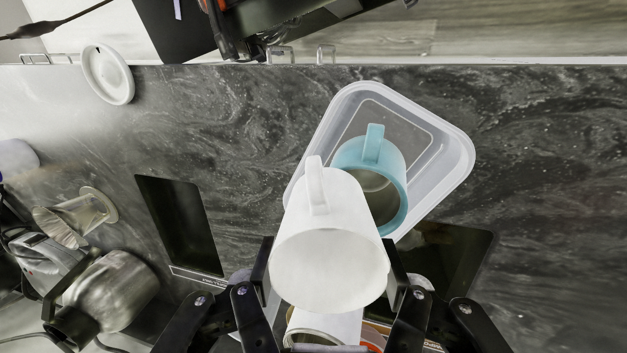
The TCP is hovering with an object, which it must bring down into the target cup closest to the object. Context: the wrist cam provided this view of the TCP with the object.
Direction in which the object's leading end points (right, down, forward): [0.04, -0.45, 0.89]
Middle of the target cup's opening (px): (360, 205)
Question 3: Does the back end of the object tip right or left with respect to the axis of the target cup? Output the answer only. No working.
Right
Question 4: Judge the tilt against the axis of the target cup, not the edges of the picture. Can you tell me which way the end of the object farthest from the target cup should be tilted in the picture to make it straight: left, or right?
Left
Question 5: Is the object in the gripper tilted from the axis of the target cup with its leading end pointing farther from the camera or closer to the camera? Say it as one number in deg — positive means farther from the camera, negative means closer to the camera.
5
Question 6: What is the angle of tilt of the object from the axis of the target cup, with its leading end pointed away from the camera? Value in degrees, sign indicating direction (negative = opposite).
5
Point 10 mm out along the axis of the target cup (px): (359, 211)
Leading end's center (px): (326, 199)
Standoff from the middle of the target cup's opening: 0.0087 m
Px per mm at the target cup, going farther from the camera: 0.9
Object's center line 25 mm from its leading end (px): (327, 216)
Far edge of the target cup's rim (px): (349, 234)
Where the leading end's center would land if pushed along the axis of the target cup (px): (329, 194)
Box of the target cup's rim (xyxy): [321, 168, 403, 236]
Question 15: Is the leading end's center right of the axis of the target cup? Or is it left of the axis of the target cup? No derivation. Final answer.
Left
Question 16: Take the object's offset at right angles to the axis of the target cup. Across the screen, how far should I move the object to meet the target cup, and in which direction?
30.2 mm to the right
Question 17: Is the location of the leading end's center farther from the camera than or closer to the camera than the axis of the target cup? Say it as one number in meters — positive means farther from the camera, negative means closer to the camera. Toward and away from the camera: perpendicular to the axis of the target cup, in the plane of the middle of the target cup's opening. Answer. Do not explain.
-0.0009
